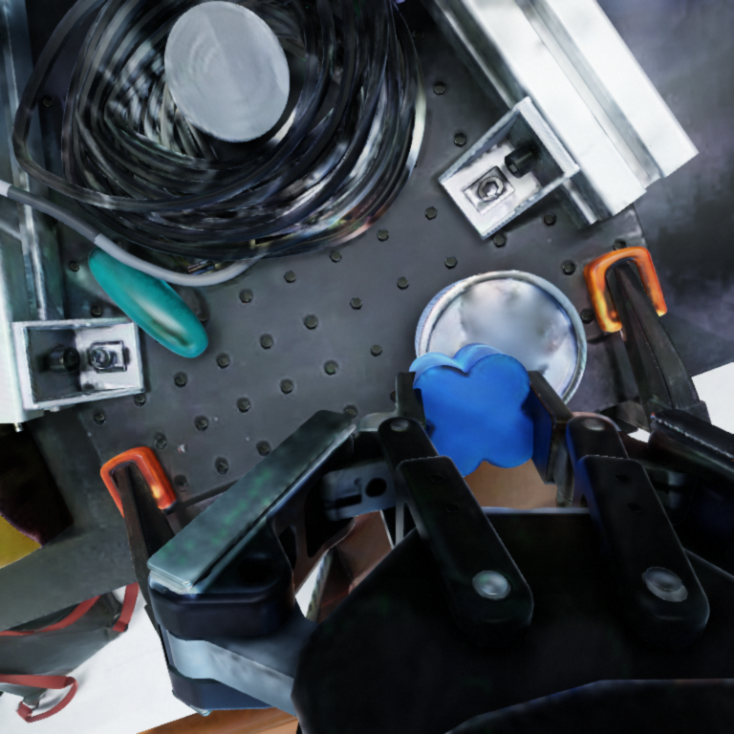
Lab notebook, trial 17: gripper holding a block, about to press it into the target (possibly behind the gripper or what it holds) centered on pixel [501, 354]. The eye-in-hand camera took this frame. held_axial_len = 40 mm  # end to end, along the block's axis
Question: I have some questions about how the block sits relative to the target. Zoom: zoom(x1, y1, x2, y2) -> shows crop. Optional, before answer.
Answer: zoom(250, 190, 700, 640)
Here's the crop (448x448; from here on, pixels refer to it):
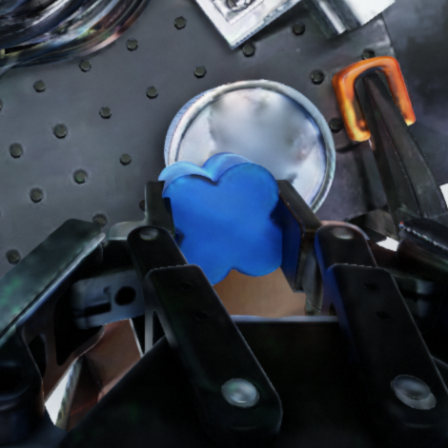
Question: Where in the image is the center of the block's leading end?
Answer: (207, 202)
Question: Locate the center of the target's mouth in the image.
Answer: (250, 163)
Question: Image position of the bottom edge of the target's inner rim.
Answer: (247, 234)
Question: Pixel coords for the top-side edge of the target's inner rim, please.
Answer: (253, 88)
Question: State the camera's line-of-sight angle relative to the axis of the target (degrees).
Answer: 14°
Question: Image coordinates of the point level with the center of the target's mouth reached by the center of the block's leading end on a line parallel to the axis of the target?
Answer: (207, 201)
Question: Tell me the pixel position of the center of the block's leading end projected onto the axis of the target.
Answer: (251, 163)
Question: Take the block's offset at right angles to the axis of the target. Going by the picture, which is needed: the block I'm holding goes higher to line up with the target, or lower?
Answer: higher
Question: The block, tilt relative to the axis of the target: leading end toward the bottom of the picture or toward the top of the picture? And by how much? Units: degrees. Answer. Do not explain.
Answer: 0°
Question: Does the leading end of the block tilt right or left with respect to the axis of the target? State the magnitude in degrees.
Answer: 0°
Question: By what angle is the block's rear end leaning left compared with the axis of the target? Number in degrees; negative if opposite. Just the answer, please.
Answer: 0
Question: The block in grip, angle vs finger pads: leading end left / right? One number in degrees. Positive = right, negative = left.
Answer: 1
